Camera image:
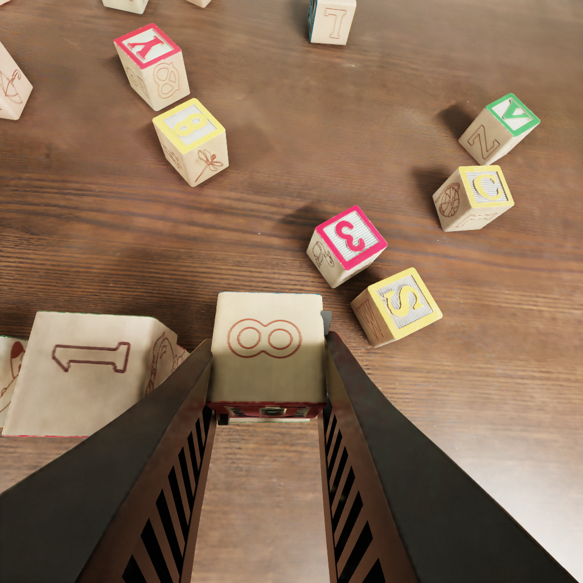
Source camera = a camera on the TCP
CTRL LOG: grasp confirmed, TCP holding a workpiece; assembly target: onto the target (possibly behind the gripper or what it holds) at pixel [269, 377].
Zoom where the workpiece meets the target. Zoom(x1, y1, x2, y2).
zoom(170, 290, 370, 490)
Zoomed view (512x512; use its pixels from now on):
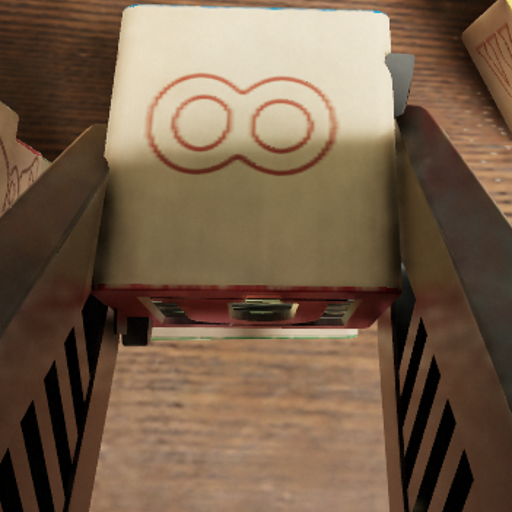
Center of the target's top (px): (254, 224)
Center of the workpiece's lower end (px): (255, 208)
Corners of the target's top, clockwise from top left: (155, 114), (355, 118), (359, 339), (141, 342)
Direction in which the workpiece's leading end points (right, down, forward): [-0.05, 0.47, 0.88]

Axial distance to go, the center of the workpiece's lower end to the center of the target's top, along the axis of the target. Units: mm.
Can't tell exactly when looking along the axis: roughly 3 to 15 mm. A look from the side would help.
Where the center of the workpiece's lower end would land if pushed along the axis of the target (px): (252, 211)
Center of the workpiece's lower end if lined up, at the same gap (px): (257, 222)

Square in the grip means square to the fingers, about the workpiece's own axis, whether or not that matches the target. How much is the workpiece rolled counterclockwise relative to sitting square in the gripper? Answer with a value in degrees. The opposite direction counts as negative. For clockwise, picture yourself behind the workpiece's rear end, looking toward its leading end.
-1.5

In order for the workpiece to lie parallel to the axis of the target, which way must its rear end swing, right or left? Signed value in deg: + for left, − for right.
-4.0

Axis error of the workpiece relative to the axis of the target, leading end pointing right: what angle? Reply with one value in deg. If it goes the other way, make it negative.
4.0

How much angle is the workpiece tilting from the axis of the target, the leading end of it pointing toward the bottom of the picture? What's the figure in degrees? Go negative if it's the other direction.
10.5

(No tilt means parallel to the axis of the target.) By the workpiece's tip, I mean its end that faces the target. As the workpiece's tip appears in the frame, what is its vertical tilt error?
Tip tilted down

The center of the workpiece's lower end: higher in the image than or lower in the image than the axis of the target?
Higher

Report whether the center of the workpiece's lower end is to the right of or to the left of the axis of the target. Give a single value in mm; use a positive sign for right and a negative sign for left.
-0.3

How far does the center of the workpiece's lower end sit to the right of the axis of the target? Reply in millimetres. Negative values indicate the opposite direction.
-0.3
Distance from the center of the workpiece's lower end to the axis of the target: 1.7 mm
